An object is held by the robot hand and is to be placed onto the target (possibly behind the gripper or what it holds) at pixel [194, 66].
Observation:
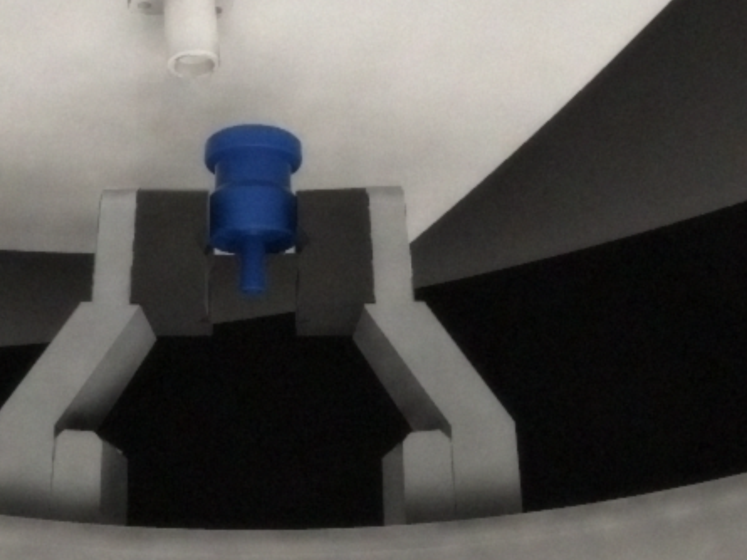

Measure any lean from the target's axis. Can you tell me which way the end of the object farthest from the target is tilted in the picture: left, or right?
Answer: Left
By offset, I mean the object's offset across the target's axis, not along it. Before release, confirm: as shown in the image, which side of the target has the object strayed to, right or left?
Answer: Right
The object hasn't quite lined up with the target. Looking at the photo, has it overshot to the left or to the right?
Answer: It has overshot to the right.
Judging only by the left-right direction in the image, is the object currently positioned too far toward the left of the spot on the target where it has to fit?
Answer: No
